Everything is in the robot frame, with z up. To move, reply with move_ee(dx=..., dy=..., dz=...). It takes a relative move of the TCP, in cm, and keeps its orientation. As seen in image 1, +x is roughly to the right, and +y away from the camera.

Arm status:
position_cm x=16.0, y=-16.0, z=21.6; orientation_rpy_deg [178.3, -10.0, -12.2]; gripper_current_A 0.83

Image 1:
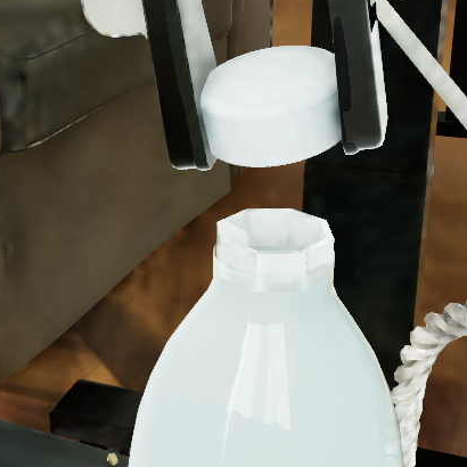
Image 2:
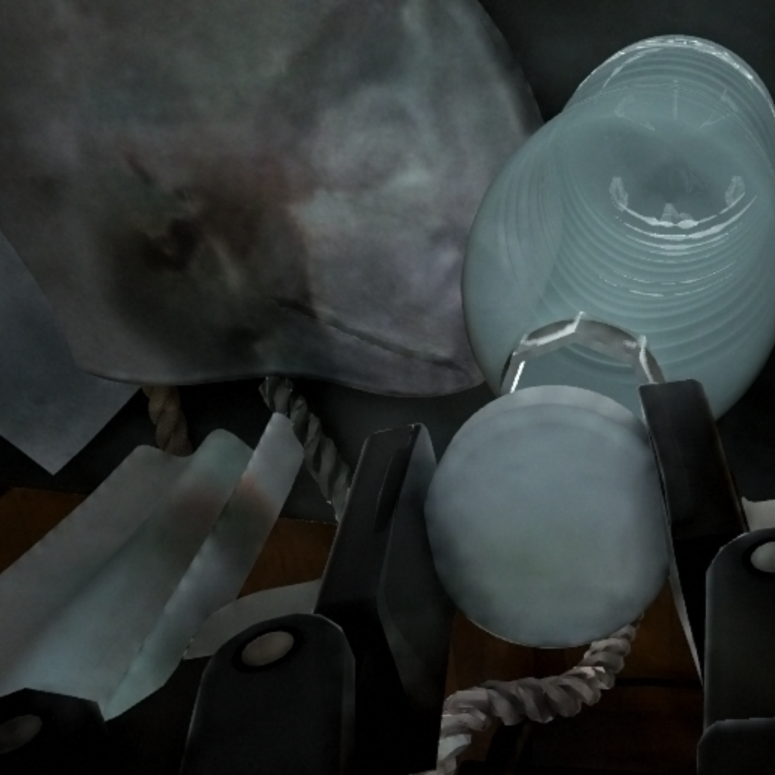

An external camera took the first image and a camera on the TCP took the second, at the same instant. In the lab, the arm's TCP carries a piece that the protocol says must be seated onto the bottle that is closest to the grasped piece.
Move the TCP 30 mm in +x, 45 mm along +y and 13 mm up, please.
move_ee(dx=3.0, dy=4.5, dz=1.3)

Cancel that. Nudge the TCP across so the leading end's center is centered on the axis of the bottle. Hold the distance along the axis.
move_ee(dx=0.0, dy=-0.2, dz=0.0)
